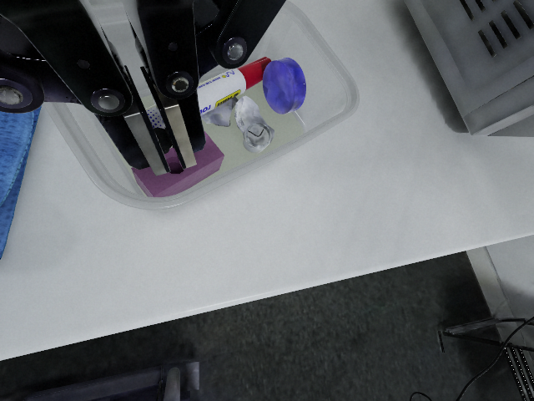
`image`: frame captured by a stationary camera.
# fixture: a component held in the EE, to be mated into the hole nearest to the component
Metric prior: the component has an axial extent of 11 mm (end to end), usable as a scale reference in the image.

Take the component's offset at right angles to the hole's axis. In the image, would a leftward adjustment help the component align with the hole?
No
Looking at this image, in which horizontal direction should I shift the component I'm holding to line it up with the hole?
To the right.
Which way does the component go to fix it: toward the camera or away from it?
Away from the camera, 1.2 mm.
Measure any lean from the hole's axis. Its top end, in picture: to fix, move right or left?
right
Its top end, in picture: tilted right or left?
left
